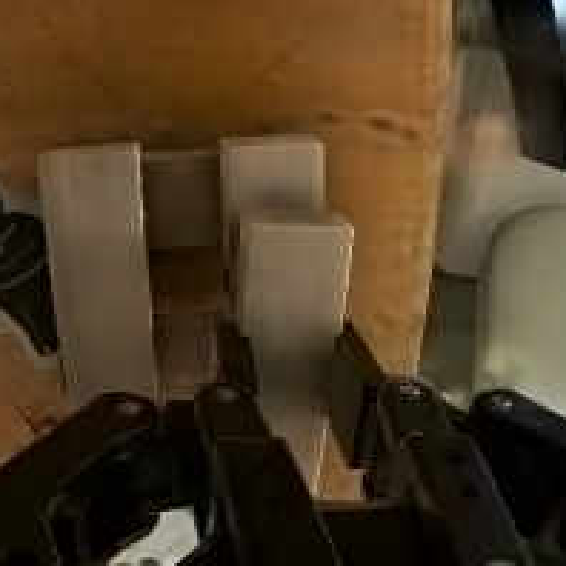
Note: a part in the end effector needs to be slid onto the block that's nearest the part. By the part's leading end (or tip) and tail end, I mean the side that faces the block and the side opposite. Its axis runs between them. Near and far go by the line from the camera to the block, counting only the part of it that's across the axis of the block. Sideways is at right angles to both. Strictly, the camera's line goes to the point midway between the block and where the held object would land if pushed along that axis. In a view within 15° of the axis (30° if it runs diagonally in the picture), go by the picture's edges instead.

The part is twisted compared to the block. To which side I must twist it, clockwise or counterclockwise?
Counterclockwise
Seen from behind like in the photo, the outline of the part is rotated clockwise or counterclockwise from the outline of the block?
clockwise
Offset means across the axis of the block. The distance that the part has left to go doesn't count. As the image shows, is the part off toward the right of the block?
No
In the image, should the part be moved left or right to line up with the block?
Right
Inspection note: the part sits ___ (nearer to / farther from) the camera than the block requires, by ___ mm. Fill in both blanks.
Farther from, 14.6 mm
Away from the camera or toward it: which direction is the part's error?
Away from the camera.
